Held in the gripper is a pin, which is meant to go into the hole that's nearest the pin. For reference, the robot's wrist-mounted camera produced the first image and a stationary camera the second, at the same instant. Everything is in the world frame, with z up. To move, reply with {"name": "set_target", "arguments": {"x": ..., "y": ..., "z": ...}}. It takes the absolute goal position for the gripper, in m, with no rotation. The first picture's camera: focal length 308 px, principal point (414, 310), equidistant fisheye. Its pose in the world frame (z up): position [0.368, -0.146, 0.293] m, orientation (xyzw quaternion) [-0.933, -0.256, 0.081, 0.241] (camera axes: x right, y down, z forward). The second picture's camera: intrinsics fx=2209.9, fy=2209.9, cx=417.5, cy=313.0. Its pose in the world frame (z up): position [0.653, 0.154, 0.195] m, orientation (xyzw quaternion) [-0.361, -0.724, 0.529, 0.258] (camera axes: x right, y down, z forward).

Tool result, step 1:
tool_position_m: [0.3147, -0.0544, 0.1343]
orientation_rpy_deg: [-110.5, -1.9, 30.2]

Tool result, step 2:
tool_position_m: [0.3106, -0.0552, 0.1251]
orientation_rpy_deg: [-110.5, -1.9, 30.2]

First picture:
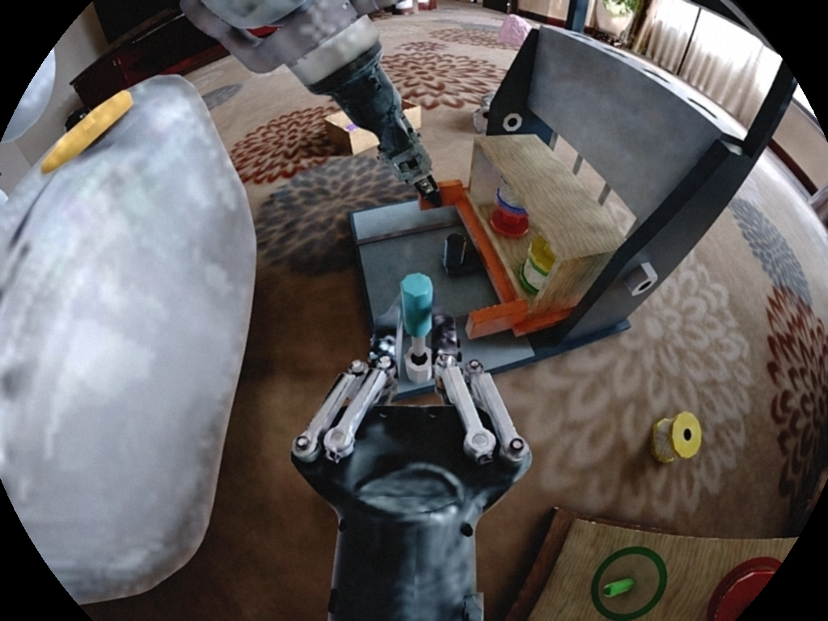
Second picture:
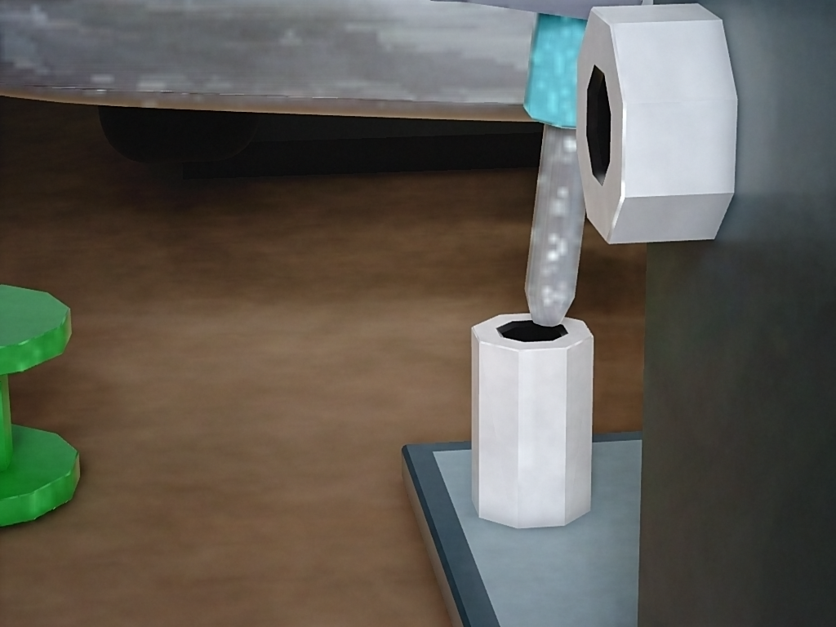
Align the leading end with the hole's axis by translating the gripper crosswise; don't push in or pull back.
{"name": "set_target", "arguments": {"x": 0.3121, "y": -0.0573, "z": 0.1251}}

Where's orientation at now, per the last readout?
[-110.5, -1.9, 30.2]
